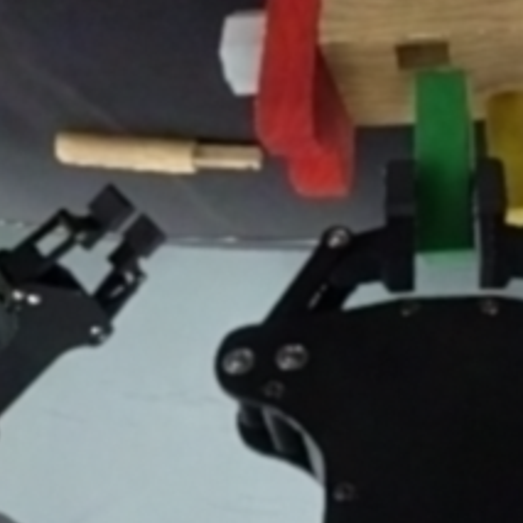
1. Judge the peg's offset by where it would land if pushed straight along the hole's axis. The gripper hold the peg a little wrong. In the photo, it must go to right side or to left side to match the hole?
Left side
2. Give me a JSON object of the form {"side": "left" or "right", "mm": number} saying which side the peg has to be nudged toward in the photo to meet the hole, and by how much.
{"side": "left", "mm": 6}
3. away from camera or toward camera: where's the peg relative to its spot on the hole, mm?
away from camera, 7 mm
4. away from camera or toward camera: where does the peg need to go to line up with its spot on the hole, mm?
toward camera, 7 mm
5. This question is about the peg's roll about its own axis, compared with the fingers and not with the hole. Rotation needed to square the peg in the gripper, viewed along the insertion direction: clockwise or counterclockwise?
Clockwise
